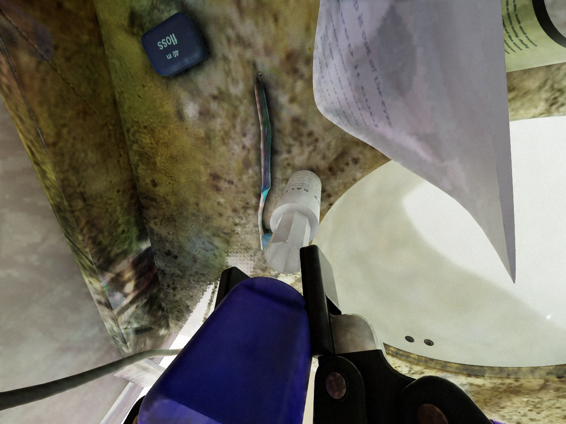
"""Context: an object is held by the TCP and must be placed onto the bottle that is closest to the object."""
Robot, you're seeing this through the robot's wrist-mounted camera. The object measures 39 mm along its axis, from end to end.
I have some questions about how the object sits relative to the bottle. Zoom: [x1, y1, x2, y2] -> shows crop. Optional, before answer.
[140, 94, 470, 424]
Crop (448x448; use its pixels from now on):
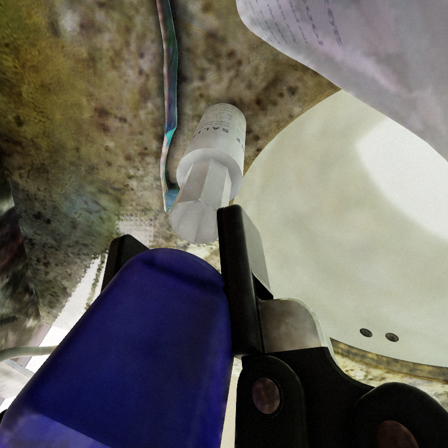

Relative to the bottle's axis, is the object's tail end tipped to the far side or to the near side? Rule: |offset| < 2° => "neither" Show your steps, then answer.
If it were straight, the object would be seen about 56° from end-on
It's seen about 43° from end-on
Its tail end leans 56 - 43 = 13° to the near side, so its leading end points to the far side
Answer: Near side

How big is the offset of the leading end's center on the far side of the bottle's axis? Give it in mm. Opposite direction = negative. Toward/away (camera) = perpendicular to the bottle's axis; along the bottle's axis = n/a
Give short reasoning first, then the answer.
Leading end at x=173, y=307, bottle at x=196, y=223
Gap along the axis ≈ 42.4 mm
Pushed straight on, it lands at x=199, y=211
Its miss has a component of 12.7 px to the near side
Scale that way ≈ 1.94 px/mm
Offset = 12.7 / 1.94 = 6.5 mm
Answer: -6.5

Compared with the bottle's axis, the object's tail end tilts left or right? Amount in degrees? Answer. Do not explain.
Left, 7°
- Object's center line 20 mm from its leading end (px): x=142, y=376
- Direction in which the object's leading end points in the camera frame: [0.24, -0.21, 0.95]
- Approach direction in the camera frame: [0.18, -0.45, 0.87]
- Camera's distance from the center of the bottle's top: 11.9 cm
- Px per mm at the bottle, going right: 2.5
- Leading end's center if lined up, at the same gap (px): x=169, y=321
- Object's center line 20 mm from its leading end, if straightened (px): x=149, y=394
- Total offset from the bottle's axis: 6.6 mm
